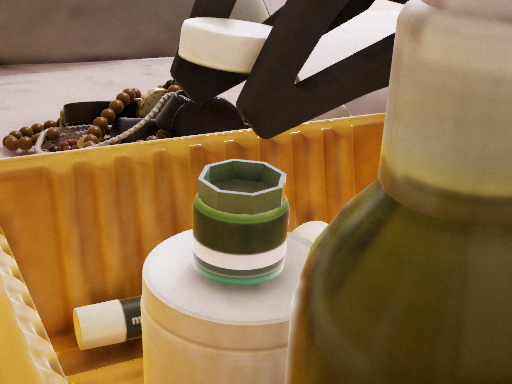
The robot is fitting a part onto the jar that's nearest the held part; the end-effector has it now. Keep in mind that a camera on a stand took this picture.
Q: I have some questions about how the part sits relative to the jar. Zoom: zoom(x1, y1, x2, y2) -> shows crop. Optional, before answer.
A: zoom(80, 0, 380, 300)
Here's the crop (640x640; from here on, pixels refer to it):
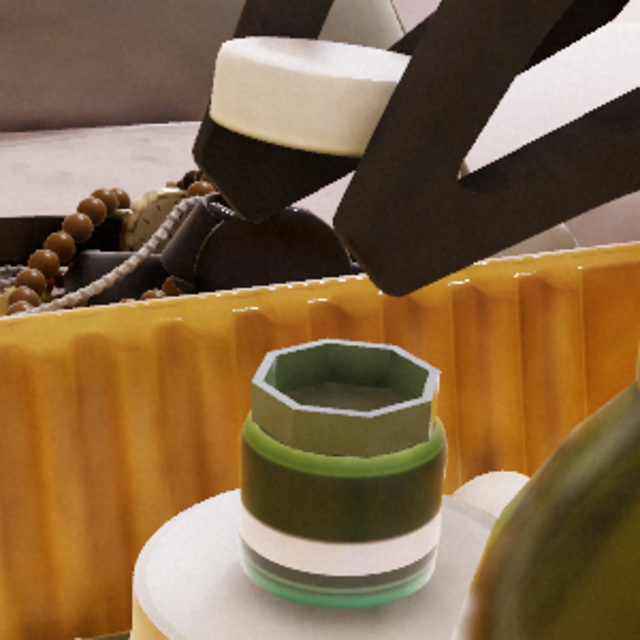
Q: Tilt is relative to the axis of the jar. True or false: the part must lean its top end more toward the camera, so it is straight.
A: True
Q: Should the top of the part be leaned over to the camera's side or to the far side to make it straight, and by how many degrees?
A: To the camera's side, 4 degrees.
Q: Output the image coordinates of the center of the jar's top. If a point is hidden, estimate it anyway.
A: [347, 374]
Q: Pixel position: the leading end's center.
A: [332, 132]
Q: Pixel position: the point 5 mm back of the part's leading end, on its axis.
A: [337, 94]
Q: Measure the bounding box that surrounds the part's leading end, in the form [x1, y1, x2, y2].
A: [210, 105, 454, 163]
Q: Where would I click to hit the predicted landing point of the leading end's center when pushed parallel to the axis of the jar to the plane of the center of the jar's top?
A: [326, 373]
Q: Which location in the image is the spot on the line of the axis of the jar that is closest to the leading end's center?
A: [356, 133]
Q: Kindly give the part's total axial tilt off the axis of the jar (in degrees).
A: 7°
